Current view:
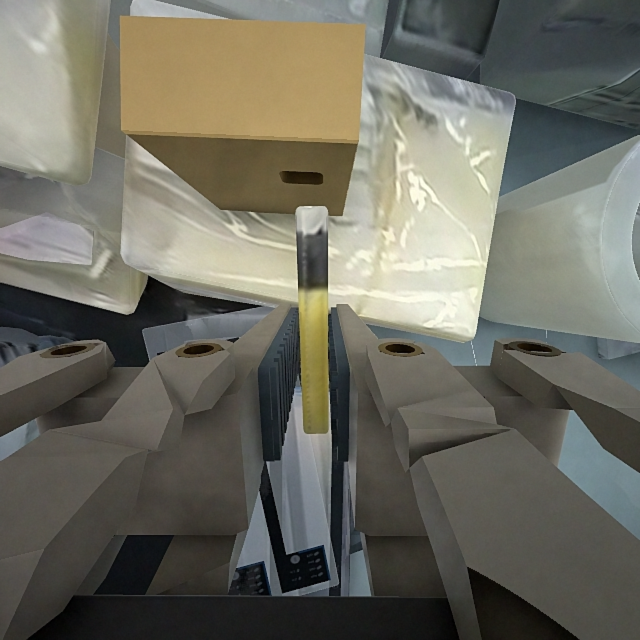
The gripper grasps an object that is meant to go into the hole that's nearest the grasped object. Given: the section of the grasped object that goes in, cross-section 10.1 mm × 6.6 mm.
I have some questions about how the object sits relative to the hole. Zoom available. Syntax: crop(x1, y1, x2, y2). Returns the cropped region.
crop(220, 170, 390, 340)
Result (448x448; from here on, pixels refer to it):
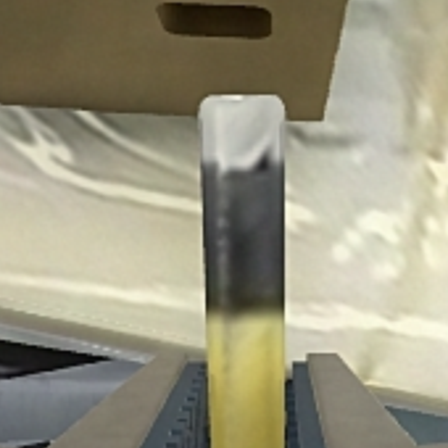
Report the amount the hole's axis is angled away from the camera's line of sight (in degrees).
69
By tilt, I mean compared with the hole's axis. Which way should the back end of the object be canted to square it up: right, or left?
It should be canted left.
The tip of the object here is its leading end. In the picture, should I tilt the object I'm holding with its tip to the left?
No
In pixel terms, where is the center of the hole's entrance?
x=215, y=21
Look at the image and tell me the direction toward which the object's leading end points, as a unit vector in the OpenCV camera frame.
[-0.01, -0.95, -0.32]
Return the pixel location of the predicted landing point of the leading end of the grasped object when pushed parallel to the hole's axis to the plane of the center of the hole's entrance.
x=245, y=20
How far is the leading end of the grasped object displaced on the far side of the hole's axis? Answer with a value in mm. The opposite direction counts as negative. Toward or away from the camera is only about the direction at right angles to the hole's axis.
-0.9
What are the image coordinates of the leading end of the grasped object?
x=242, y=96
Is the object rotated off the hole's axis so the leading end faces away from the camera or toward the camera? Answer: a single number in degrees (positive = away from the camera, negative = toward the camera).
-13
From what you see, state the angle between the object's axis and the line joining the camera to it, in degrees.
87
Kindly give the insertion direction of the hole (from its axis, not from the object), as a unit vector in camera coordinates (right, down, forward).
[0.05, -0.99, -0.09]
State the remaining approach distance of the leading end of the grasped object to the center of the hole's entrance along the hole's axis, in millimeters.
8.5 mm
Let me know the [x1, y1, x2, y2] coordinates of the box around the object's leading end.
[197, 94, 284, 97]
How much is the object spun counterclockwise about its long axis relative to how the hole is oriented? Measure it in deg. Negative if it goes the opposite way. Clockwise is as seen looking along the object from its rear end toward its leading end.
-1
